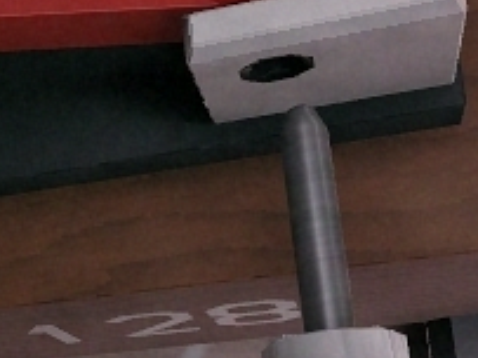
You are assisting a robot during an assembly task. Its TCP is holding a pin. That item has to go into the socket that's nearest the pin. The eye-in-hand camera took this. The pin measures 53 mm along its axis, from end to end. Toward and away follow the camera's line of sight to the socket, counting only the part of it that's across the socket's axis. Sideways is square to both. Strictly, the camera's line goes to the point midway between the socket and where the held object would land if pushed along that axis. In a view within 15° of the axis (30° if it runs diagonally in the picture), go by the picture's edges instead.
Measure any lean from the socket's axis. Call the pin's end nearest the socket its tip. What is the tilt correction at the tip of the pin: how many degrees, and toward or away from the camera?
4.0° toward the camera
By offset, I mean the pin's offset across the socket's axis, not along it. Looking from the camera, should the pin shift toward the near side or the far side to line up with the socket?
Far side
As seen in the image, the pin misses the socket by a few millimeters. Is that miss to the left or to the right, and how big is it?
To the right, 1.9 mm
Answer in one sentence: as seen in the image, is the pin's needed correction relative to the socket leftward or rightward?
Its needed correction is leftward.
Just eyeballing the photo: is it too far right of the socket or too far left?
It's too far right.
